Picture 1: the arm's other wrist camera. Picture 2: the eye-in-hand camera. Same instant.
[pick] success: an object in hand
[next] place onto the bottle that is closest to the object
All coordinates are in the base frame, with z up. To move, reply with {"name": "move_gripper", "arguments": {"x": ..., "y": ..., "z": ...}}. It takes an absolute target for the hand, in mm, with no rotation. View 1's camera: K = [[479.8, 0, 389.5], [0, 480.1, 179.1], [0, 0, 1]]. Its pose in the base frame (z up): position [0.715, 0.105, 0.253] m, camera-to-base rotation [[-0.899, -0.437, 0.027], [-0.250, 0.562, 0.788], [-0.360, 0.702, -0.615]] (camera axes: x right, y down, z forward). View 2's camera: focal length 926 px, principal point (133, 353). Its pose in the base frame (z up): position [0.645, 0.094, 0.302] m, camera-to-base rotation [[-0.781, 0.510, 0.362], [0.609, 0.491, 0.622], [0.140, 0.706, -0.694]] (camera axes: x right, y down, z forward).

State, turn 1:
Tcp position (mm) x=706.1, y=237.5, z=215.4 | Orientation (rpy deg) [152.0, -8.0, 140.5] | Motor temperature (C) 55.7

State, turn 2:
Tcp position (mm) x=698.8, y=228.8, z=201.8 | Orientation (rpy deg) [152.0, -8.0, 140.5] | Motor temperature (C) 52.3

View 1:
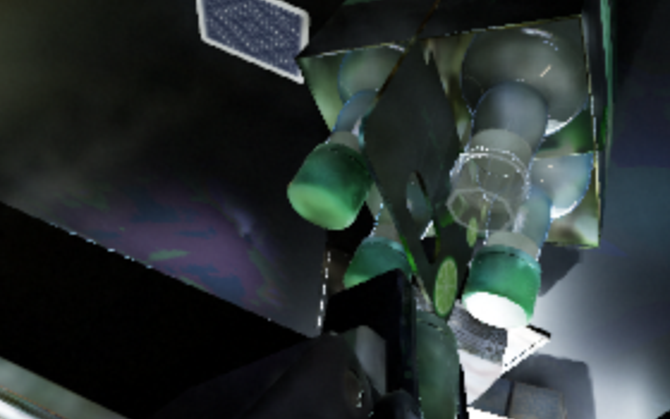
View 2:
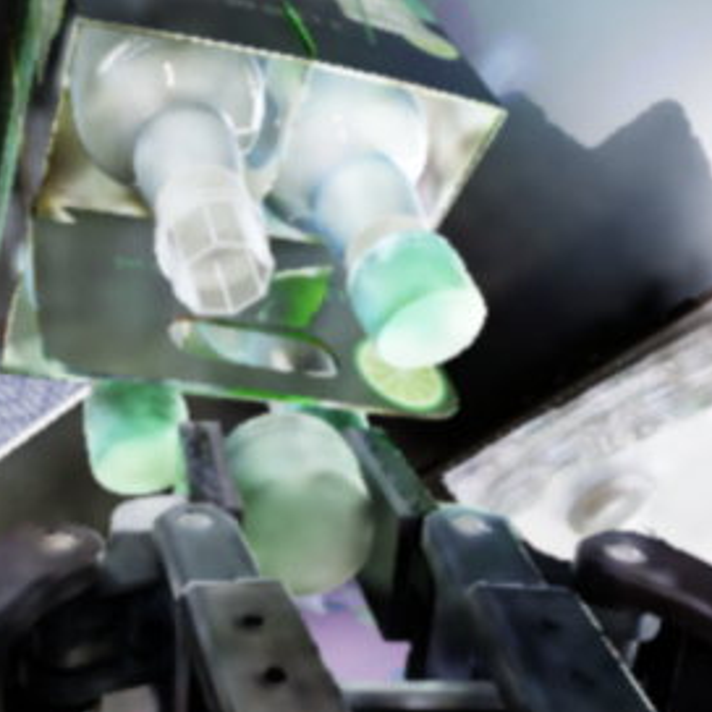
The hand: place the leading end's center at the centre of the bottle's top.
{"name": "move_gripper", "arguments": {"x": 694.1, "y": 218.7, "z": 160.9}}
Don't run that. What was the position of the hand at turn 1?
x=706.1, y=237.5, z=215.4
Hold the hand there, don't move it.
{"name": "move_gripper", "arguments": {"x": 698.8, "y": 228.8, "z": 201.8}}
